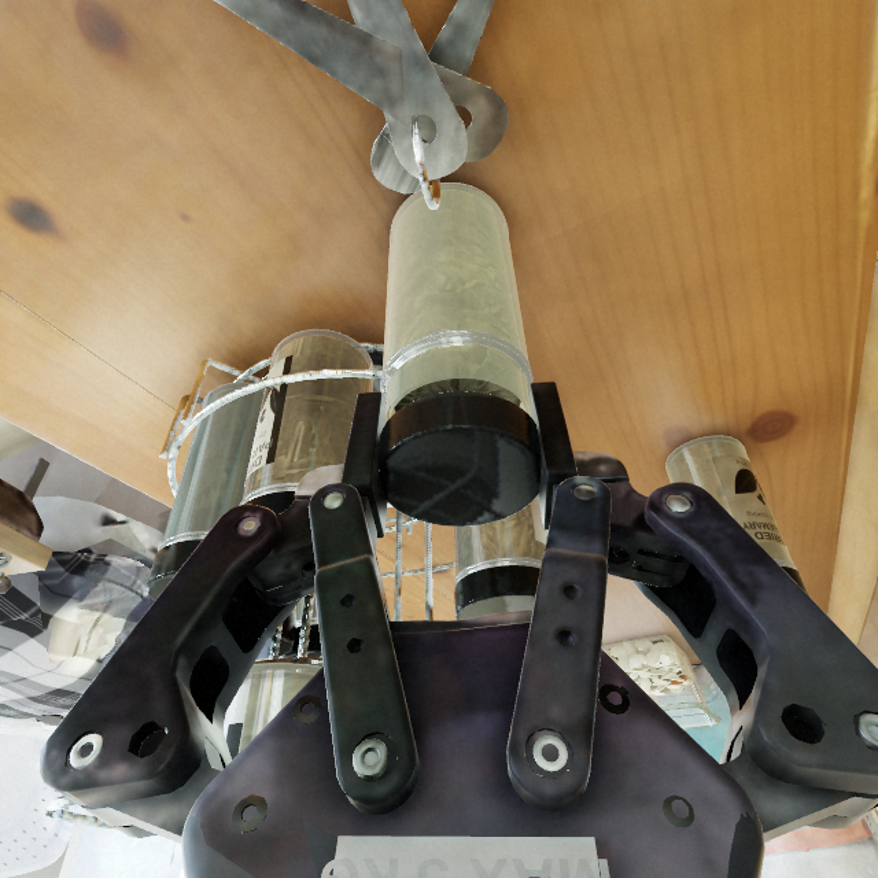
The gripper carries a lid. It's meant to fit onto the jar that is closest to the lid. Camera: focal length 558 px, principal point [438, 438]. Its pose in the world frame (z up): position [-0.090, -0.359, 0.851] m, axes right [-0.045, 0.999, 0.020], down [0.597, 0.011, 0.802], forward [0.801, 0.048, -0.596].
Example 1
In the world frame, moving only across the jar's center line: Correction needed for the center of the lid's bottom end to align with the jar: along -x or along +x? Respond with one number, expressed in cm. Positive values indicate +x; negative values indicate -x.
-0.6
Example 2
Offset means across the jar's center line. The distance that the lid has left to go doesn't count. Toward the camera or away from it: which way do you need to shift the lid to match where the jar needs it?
Toward
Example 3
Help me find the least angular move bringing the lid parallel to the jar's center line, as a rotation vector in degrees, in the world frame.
[-1, 4, 0]
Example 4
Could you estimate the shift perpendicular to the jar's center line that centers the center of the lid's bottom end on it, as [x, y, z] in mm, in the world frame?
[-5.8, -0.6, 0.0]
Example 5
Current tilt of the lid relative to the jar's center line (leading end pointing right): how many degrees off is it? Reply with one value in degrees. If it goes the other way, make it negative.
1
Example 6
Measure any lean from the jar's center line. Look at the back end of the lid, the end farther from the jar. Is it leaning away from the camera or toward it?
Toward it
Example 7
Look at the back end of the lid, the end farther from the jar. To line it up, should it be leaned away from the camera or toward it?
Away
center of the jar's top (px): [458, 425]
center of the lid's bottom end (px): [459, 447]
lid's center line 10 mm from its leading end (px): [460, 476]
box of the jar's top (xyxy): [385, 374, 531, 465]
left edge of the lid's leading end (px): [379, 450]
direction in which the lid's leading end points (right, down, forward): [0.00, -0.76, 0.65]
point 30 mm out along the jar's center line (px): [463, 522]
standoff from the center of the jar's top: 0.3 cm
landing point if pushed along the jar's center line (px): [459, 437]
